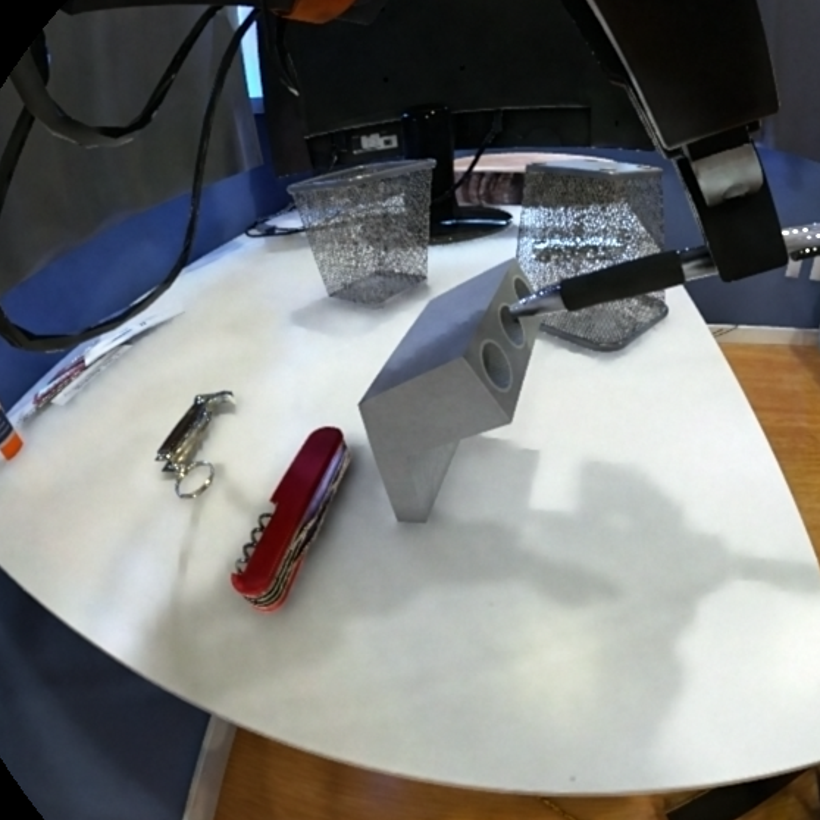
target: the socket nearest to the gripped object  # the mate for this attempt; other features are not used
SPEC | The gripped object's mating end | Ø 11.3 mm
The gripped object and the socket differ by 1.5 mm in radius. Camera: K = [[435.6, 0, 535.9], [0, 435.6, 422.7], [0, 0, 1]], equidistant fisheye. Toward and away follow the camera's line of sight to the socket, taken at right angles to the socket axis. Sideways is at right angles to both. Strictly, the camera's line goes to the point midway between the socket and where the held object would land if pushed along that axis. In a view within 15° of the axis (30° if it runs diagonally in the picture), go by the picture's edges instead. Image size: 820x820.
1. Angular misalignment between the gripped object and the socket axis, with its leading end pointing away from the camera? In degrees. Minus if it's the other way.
-1
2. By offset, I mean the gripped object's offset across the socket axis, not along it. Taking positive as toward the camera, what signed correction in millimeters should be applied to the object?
+2.7 mm
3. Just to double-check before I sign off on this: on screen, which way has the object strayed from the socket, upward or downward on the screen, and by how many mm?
Upward, 4.2 mm
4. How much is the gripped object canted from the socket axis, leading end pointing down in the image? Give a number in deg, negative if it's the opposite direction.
-7
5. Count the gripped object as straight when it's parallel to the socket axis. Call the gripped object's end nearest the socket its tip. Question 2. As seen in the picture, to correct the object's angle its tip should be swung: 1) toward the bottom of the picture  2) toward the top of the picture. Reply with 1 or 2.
1
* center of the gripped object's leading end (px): (512, 311)
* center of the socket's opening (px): (512, 325)
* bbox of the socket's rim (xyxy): [500, 305, 523, 345]
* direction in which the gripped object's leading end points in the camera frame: [-0.91, 0.17, 0.38]
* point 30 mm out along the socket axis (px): (594, 291)
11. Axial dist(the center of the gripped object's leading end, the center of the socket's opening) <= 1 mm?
yes
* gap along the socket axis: 0.8 mm
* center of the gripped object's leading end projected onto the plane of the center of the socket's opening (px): (510, 312)
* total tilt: 7°
